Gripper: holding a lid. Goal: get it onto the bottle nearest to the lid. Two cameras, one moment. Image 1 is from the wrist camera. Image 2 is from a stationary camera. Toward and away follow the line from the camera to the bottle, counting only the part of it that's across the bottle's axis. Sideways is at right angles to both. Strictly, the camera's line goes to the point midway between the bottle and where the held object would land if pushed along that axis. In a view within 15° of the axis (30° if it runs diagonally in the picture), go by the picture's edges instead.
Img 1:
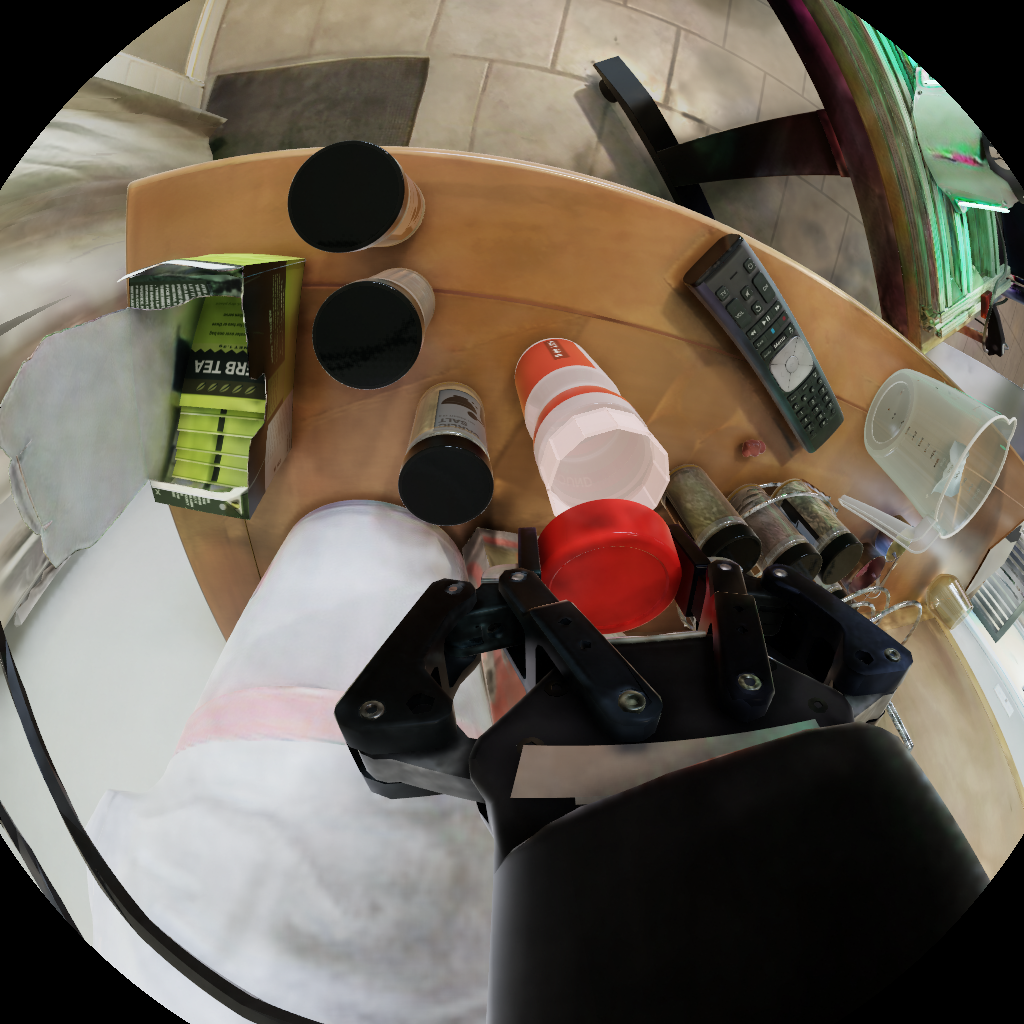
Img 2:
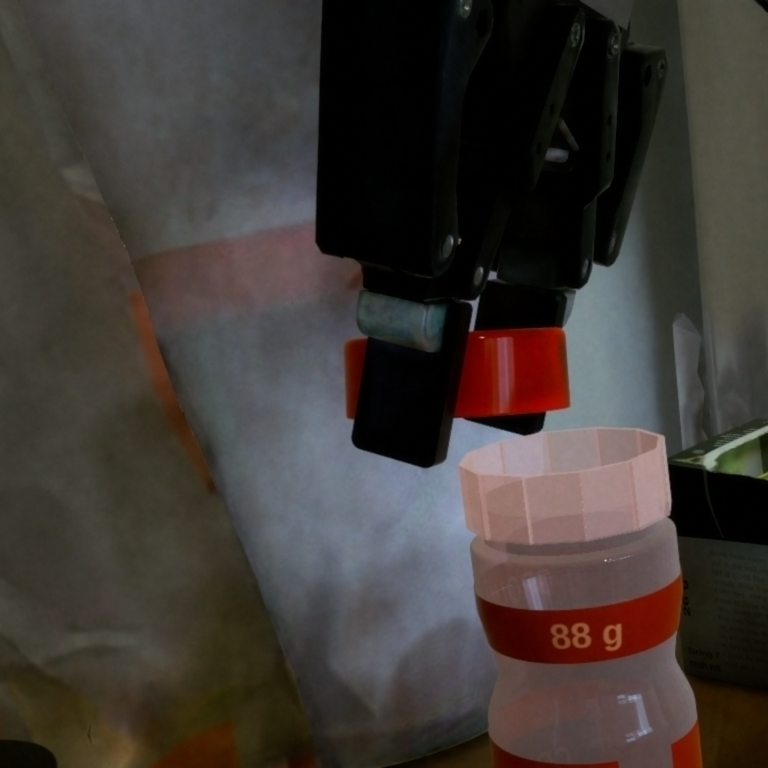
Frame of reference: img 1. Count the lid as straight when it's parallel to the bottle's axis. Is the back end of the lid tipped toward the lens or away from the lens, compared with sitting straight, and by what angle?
Toward the lens, 4°
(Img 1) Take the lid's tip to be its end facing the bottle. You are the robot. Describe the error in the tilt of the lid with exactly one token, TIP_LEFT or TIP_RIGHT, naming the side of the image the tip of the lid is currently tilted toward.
TIP_RIGHT
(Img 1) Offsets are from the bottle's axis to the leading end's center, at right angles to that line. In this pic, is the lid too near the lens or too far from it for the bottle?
Too far
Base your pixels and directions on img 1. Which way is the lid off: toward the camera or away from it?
Away from the camera, 22.9 mm.
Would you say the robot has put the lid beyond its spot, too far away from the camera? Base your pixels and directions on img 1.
Yes
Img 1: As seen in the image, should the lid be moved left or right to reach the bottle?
Right
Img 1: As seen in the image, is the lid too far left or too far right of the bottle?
Too far left
